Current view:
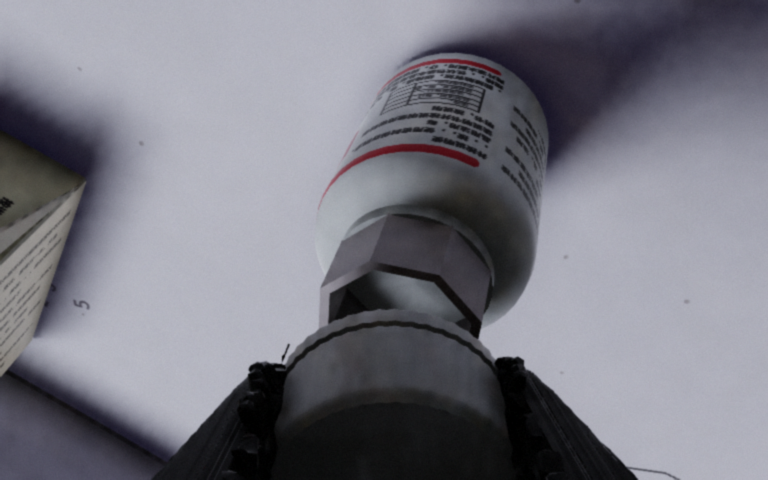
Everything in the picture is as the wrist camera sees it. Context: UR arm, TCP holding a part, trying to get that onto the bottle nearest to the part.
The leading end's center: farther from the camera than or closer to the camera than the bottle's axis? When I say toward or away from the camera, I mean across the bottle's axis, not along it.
Farther
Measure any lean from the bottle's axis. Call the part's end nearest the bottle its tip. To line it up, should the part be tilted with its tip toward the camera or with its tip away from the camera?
Tilt it 9° with its tip toward the camera.
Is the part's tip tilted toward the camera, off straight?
No.
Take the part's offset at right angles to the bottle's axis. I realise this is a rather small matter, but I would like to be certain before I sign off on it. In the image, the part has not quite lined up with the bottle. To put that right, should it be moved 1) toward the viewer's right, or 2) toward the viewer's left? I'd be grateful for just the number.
2
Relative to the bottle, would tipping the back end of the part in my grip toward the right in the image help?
No
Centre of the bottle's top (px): (396, 329)
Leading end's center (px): (391, 400)
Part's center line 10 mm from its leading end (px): (391, 457)
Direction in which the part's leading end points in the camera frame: [0.00, -0.51, 0.86]
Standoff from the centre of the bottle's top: 11.2 mm
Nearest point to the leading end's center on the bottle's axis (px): (378, 388)
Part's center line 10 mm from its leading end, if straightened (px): (373, 462)
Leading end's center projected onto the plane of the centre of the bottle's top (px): (408, 341)
